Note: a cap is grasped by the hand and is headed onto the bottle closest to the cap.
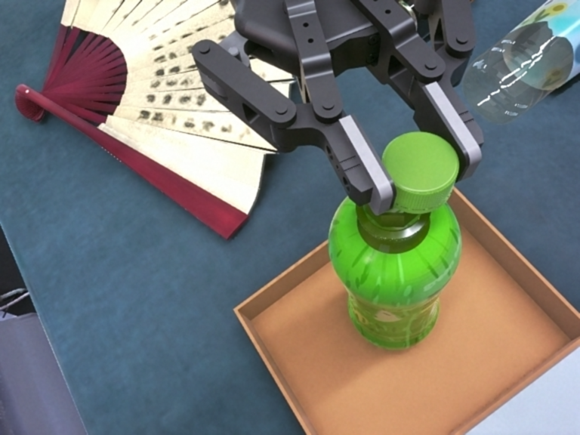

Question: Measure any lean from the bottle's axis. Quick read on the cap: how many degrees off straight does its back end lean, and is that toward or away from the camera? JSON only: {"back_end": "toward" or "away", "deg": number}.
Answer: {"back_end": "away", "deg": 3}
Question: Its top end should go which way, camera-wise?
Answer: Toward the camera.
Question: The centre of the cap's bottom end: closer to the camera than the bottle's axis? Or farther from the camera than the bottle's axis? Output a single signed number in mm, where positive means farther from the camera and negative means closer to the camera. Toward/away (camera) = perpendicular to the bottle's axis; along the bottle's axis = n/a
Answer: 3
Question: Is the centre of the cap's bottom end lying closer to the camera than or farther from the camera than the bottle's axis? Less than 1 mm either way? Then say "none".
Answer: farther
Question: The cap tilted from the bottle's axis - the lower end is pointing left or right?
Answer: left
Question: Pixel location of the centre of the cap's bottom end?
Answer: (414, 182)
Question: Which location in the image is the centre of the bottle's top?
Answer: (392, 190)
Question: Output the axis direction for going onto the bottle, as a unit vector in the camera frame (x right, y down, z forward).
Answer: [0.19, 0.42, 0.89]
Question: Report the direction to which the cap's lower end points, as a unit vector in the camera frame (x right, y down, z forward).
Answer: [0.10, 0.46, 0.88]
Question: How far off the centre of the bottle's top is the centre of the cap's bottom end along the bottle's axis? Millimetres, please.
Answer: 3 mm
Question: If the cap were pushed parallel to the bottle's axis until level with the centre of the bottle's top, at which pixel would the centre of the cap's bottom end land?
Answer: (414, 185)
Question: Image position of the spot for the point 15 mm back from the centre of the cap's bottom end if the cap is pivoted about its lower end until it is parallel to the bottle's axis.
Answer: (416, 163)
